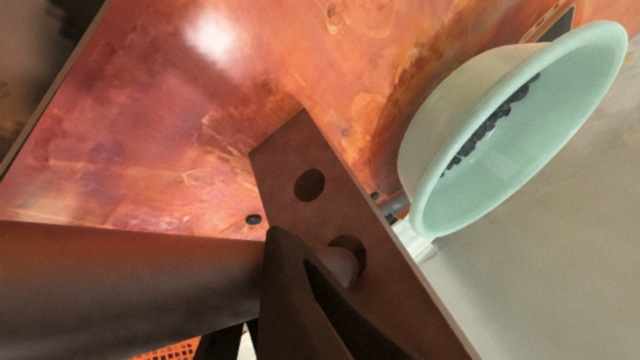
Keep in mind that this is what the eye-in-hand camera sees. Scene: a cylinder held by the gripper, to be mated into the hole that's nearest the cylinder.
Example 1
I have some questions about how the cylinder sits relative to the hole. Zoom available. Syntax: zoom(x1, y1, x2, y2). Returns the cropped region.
zoom(310, 220, 430, 340)
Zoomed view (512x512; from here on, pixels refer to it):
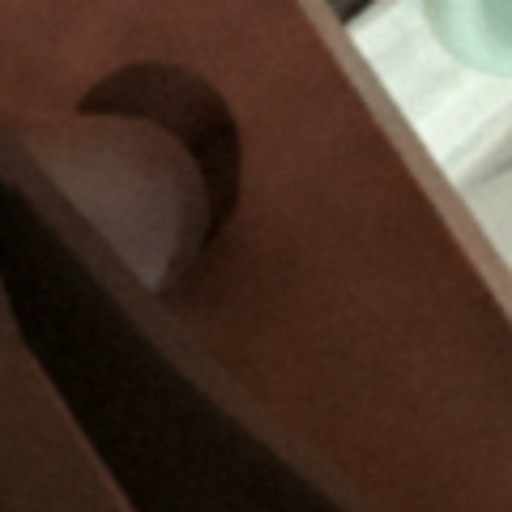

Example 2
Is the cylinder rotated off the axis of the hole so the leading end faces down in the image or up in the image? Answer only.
Up

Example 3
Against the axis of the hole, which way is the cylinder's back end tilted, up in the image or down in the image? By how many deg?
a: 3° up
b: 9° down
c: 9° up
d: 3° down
b

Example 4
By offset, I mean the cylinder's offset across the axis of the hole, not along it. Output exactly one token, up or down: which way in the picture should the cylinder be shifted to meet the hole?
up

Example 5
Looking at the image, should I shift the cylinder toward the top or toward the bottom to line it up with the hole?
Shift it toward the top of the image.

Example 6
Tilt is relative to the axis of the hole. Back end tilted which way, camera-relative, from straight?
Toward the camera.

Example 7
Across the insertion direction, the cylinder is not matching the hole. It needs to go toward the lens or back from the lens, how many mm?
Back from the lens, 1 mm.

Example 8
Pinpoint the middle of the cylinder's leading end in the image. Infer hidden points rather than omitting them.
[127, 204]

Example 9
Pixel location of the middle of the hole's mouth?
[147, 160]

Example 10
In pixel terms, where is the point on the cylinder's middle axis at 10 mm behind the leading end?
[97, 207]

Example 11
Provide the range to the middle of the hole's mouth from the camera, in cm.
15.3 cm

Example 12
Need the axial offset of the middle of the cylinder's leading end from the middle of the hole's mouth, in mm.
4 mm

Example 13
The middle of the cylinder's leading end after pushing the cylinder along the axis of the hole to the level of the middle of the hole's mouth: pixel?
[140, 209]

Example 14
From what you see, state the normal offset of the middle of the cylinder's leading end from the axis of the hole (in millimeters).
7 mm
